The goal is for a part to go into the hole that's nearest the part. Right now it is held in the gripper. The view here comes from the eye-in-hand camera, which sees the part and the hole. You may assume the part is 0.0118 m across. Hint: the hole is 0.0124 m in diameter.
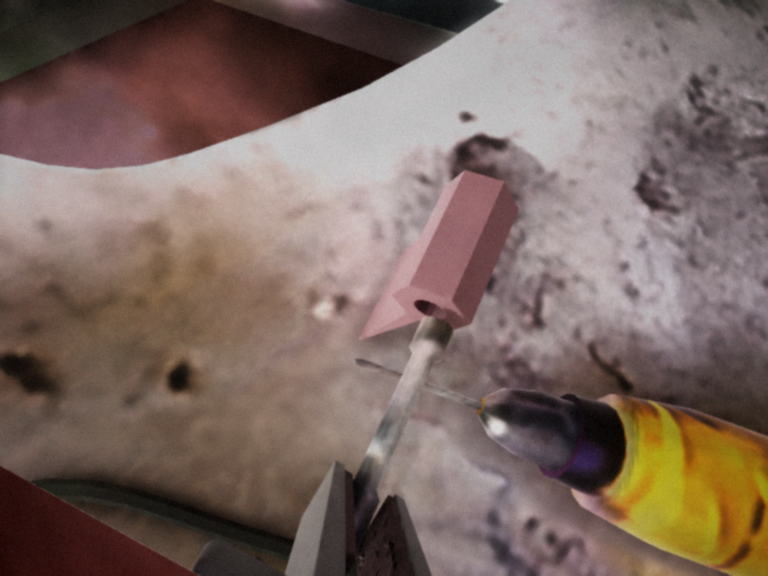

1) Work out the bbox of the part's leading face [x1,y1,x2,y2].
[422, 316, 453, 334]
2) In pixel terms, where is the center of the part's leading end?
(437, 325)
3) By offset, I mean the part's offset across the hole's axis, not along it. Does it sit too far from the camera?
No.
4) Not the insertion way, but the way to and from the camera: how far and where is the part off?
3 mm too close to the camera
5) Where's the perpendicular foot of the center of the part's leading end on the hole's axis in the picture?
(423, 323)
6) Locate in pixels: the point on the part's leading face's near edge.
(440, 319)
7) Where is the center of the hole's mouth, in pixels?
(430, 309)
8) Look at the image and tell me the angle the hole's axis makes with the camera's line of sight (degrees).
66.5°
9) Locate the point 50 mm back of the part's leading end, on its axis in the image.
(377, 459)
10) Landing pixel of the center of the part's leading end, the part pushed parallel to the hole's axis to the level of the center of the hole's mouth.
(443, 311)
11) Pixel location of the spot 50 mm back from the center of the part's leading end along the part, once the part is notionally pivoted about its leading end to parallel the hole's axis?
(378, 460)
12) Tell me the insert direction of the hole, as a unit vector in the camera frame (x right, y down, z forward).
[0.41, -0.82, 0.40]
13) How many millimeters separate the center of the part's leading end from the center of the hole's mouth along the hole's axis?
6 mm
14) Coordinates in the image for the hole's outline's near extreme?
(432, 303)
